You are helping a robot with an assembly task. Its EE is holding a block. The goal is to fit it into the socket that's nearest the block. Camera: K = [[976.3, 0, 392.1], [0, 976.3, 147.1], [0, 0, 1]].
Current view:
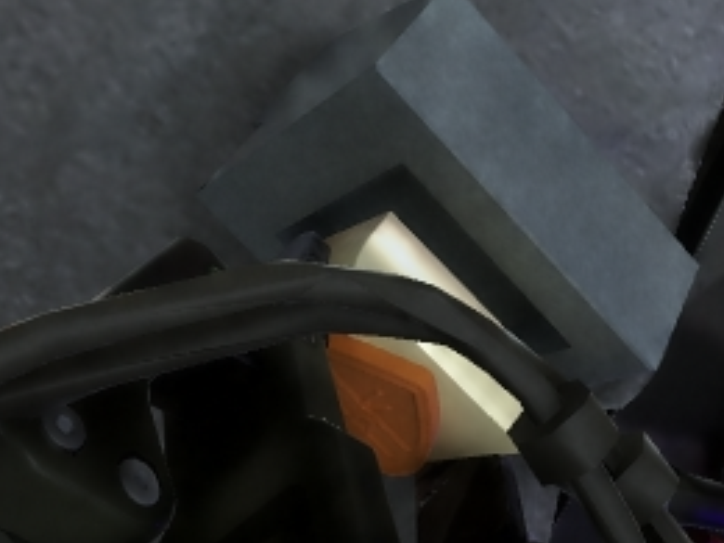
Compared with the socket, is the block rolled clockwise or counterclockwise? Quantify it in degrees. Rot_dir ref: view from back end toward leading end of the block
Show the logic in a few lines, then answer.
Across its leading end, its midline runs from [316, 241] to [473, 396]
Matched to the socket, that would run from [312, 243] to [477, 395]
So it's rolled about 3° clockwise
Answer: clockwise, 3°

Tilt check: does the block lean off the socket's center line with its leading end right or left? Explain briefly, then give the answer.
Leading end at [397, 321]
20 mm back along its center line: [355, 395]
If it were straight, that would be at [350, 391]
The difference has a component of 6.9 px right
At about 4.95 px/mm, that's 6.9 / 4.95 = 1.4 mm
Its back end leans asin(1.4 / 20) = 4° that way, so its leading end points left
Answer: left

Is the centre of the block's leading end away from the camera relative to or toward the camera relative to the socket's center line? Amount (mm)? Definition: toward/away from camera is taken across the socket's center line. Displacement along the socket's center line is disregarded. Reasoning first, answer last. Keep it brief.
Leading end at [397, 321], socket at [413, 287]
Gap along the axis ≈ 7.1 mm
Pushed straight in, it lands at [412, 298]
Its miss has a component of 9.5 px away from the camera
Scale that way ≈ 2.54 px/mm
Offset = 9.5 / 2.54 = 3.7 mm
Answer: away, 3.7 mm

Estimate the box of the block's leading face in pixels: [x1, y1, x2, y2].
[253, 209, 557, 409]

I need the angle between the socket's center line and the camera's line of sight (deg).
56°

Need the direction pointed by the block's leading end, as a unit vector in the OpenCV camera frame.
[0.42, -0.64, 0.64]

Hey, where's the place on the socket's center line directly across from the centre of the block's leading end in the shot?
[397, 310]
